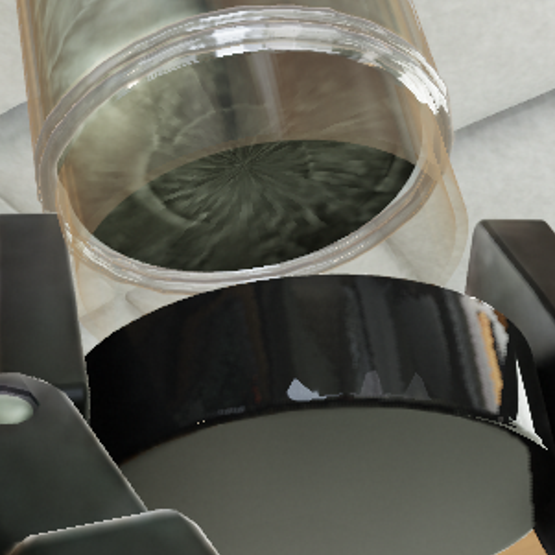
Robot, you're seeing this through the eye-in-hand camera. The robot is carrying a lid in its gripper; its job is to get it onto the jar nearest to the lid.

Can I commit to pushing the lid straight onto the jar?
Not yet. Swing the lid's back end 4° right and 3° towards the camera, pivoting on its leading end. Shift the lid 5.5 mm towards the camera. Then push it straight on.
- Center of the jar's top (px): (266, 264)
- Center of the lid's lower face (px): (294, 394)
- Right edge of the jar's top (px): (470, 222)
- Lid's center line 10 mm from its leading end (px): (308, 492)
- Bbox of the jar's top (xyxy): [64, 133, 468, 375]
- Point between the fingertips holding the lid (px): (264, 304)
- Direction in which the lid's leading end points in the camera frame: [-0.02, -0.77, 0.64]
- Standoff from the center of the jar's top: 11.7 mm
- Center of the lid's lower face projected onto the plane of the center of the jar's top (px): (271, 295)
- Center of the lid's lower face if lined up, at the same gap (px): (289, 365)
